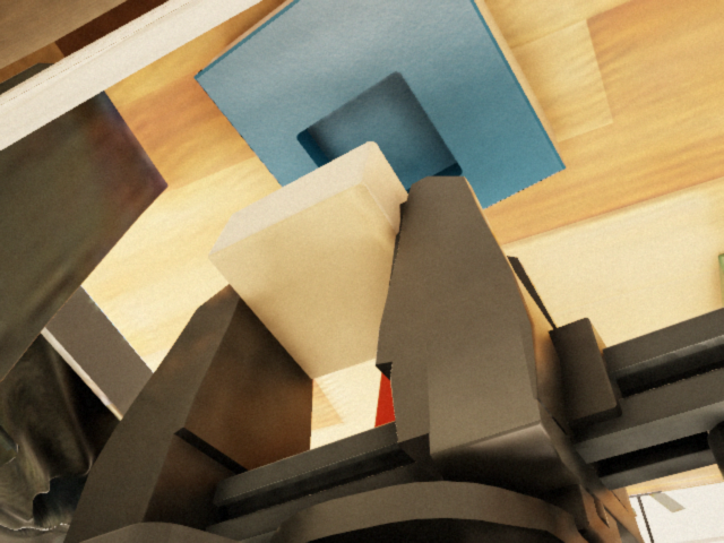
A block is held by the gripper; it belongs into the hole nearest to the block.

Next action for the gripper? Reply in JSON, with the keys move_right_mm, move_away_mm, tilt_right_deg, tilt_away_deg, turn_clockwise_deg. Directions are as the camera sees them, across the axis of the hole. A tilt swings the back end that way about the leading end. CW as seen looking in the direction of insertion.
{"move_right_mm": 2.1, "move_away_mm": 8.2, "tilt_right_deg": 0, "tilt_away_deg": 0, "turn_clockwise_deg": -3}
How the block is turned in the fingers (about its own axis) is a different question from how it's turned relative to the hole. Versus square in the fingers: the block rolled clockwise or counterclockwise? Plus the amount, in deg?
clockwise, 1°
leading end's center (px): (345, 245)
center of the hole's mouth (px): (379, 154)
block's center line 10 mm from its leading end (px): (336, 278)
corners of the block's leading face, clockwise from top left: (228, 214), (374, 136), (461, 275), (323, 331)
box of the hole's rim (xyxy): [294, 69, 464, 227]
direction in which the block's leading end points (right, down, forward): [0.12, -0.57, 0.81]
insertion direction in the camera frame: [0.12, -0.57, 0.81]
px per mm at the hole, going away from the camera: 3.6
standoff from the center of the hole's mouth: 56.5 mm
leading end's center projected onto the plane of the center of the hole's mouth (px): (378, 123)
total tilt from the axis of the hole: 0°
